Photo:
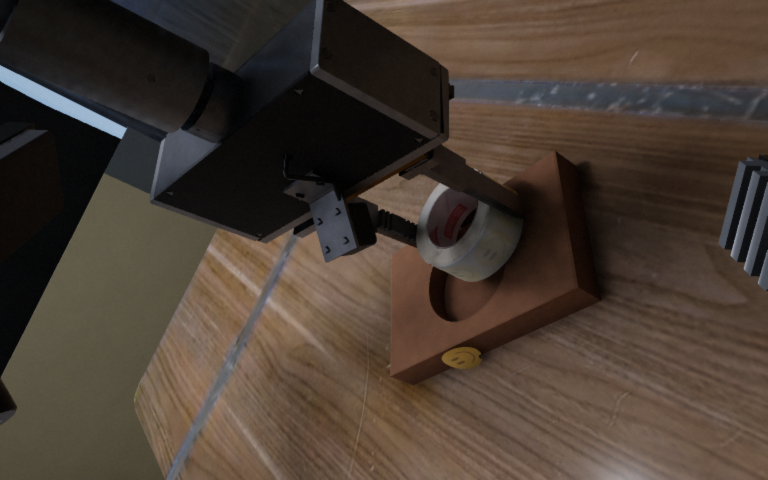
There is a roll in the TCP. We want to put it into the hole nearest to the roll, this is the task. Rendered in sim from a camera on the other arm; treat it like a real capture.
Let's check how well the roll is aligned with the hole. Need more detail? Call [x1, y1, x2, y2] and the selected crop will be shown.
[320, 120, 640, 440]
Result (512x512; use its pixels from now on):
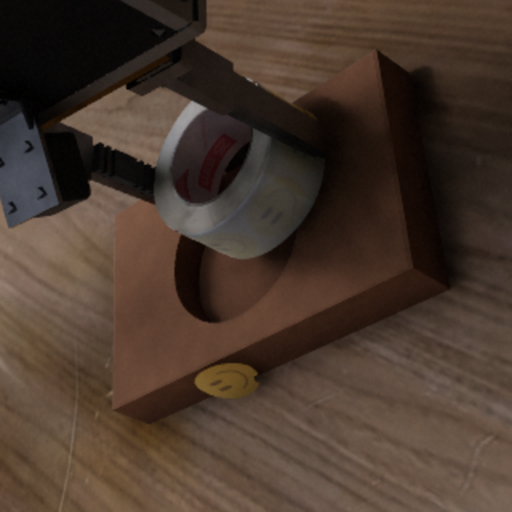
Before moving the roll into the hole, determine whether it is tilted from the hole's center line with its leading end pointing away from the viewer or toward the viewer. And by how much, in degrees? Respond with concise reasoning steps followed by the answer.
If it were straight, the roll would be seen about 52° from end-on
It's seen about 50° from end-on
Its back end leans 52 - 50 = 2° toward the viewer, so its leading end points away from the viewer
Answer: 2° away
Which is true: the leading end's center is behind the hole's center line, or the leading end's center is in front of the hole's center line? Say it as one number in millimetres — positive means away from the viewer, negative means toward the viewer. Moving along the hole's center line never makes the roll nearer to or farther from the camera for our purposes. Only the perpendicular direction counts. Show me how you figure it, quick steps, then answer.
Leading end at (263, 181), hole at (234, 240)
Gap along the axis ≈ 2.2 mm
Pushed straight in, it lands at (267, 184)
Its miss has a component of 1.1 px toward the viewer
Scale that way ≈ 1.54 px/mm
Offset = 1.1 / 1.54 = 0.7 mm
Answer: -0.7
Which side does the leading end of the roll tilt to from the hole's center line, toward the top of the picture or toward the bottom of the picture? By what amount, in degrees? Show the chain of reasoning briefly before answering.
Leading end at (263, 181)
30 mm back along its center line: (211, 152)
If it were straight, that would be at (211, 151)
The difference has a component of 0.5 px toward the bottom of the picture
At about 2.56 px/mm, that's 0.5 / 2.56 = 0.2 mm
Its back end leans asin(0.2 / 30) = 0° that way
Answer: 0°
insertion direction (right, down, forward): [0.76, 0.39, 0.53]
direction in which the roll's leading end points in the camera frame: [0.75, 0.38, 0.54]
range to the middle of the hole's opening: 47.0 cm
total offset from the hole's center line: 26.4 mm
